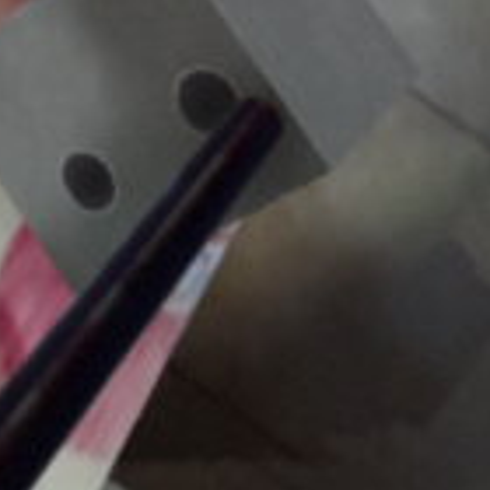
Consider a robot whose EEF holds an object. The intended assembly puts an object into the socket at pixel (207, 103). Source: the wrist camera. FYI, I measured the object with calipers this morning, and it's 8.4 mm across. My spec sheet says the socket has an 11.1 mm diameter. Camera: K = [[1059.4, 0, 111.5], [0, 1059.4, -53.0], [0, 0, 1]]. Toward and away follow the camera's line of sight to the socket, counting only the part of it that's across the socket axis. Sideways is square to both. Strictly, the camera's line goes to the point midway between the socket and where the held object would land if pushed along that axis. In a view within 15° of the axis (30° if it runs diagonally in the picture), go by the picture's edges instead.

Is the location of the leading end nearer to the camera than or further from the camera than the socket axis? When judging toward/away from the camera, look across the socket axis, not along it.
nearer

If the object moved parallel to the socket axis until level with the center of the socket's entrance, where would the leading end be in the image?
(271, 109)

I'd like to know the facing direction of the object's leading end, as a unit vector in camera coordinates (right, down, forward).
[0.48, -0.35, 0.80]

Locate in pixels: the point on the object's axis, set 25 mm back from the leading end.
(185, 216)

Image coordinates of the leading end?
(257, 121)

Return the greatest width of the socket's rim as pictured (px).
72 px

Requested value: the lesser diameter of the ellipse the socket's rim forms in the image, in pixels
56 px
